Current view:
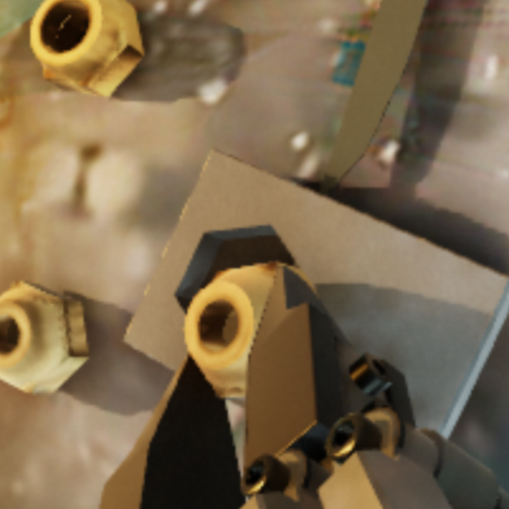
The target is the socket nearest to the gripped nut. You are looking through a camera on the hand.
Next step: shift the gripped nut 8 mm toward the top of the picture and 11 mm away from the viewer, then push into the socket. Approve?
Not yet. Swing the gripped nut's tail end 18° toward the viewer, pivoting on its leading end. Then make that move, and push it straight in.
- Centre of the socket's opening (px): (240, 289)
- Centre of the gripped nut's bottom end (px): (277, 337)
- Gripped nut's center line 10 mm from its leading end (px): (246, 331)
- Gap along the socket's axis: 4 mm
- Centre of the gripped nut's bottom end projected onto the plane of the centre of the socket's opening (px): (284, 338)
